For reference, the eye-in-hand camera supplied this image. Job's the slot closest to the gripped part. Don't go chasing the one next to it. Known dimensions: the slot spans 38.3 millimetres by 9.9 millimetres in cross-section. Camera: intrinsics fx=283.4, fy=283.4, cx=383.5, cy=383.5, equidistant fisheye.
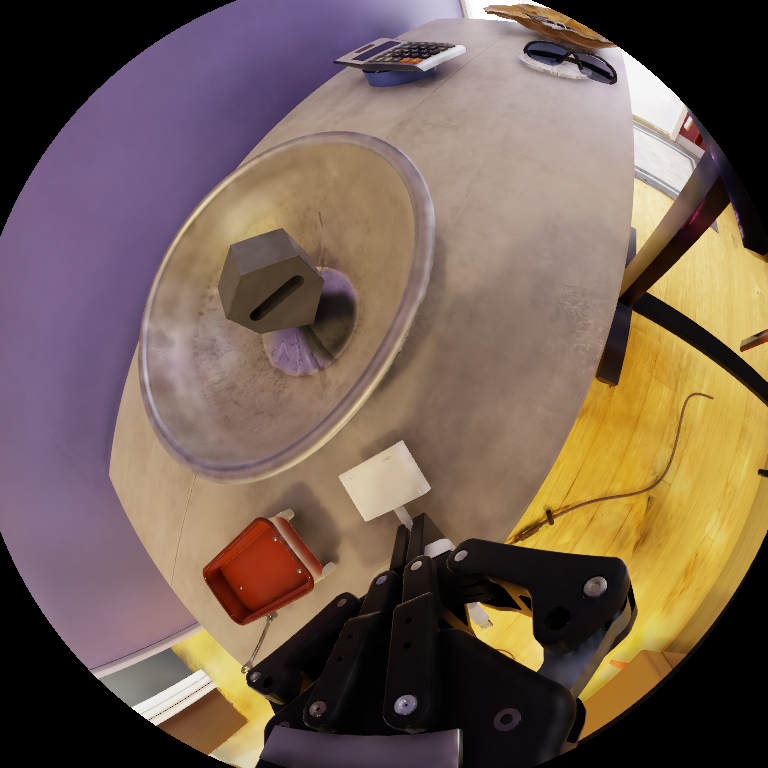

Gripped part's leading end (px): (369, 458)
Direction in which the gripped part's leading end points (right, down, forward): [-0.50, -0.84, 0.19]
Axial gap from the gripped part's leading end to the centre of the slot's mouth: 97.1 mm
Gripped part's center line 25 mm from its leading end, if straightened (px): (395, 503)
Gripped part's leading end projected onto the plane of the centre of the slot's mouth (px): (290, 310)

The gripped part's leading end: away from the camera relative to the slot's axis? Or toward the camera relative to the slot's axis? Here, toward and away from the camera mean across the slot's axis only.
Away

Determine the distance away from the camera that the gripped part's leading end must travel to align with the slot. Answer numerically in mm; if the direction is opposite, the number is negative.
-15.1

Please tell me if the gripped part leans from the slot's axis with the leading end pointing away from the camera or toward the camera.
Toward

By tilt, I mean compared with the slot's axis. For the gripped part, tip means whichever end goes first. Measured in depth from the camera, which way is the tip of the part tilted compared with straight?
Toward the camera

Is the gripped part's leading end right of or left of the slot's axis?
Right

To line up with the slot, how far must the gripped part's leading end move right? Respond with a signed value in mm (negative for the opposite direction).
-4.4
